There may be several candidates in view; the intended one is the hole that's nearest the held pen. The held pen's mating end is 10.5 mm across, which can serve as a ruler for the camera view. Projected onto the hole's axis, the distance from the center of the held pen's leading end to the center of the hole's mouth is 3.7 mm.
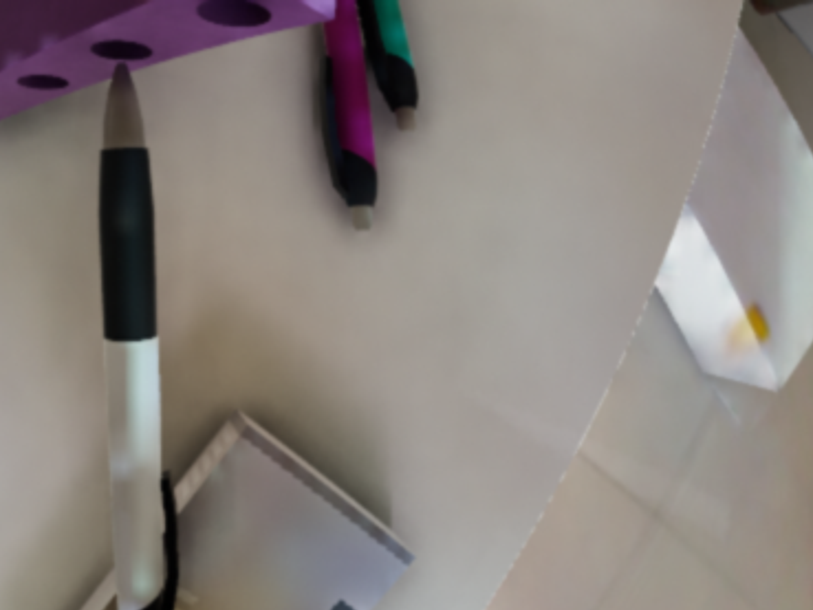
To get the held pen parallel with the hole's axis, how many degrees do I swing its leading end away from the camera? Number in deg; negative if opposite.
7.8
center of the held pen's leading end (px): (121, 62)
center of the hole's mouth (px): (121, 50)
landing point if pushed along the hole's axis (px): (122, 45)
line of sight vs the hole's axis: 70.0 deg
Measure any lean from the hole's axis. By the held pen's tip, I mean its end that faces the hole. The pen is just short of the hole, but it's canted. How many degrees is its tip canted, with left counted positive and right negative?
+6.4°
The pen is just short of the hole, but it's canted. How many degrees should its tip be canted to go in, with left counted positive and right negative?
-6.4°
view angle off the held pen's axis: 78.9 deg
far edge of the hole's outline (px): (120, 60)
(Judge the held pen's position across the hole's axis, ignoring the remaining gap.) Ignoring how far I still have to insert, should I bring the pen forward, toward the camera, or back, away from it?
I should bring it back.
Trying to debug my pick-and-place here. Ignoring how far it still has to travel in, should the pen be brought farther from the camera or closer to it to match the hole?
Farther
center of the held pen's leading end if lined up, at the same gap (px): (119, 67)
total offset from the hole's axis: 3.2 mm
